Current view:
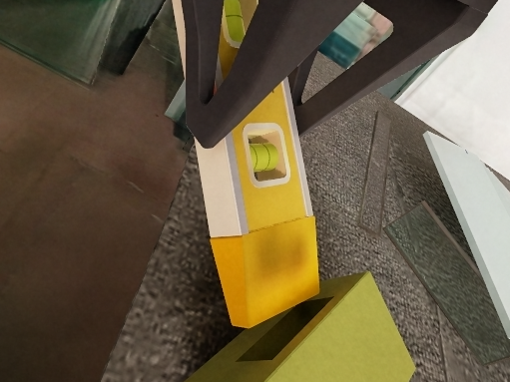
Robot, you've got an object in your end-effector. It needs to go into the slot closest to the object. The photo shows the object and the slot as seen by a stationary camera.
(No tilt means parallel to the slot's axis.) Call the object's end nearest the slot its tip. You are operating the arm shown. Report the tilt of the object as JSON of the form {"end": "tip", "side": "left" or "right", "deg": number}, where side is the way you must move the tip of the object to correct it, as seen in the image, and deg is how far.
{"end": "tip", "side": "right", "deg": 15}

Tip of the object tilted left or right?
Left
